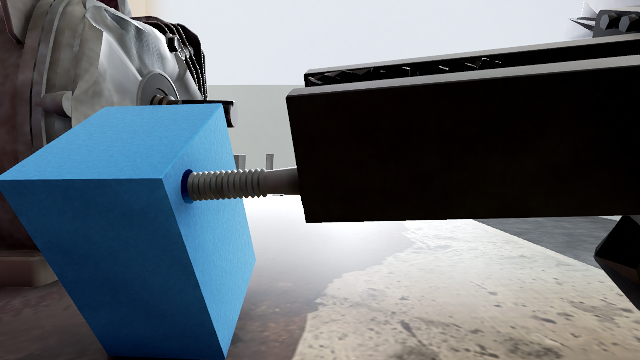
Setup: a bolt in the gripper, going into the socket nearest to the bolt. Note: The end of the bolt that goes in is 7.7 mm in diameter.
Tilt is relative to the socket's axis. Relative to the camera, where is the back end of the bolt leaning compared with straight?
Toward the camera

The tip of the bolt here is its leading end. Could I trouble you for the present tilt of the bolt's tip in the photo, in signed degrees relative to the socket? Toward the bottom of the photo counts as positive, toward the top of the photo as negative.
+3°

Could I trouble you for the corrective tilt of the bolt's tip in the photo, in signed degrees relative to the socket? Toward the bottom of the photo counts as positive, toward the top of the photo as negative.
-3°

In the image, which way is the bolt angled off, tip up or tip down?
Tip down
